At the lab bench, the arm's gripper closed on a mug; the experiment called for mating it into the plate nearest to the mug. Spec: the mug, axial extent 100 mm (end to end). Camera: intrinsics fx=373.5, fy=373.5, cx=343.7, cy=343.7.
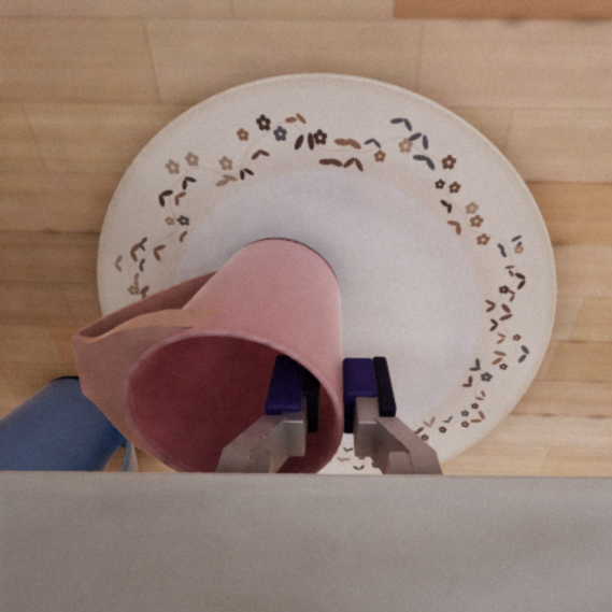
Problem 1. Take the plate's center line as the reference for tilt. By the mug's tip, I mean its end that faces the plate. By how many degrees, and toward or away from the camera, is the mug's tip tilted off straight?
2 degrees, toward the camera.
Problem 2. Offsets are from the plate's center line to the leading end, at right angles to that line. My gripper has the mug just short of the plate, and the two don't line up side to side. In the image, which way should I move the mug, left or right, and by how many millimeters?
Right, 31.6 mm
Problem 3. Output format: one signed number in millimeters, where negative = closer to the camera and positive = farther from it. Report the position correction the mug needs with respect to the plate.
25.8
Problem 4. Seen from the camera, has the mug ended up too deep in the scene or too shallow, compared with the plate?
Too shallow
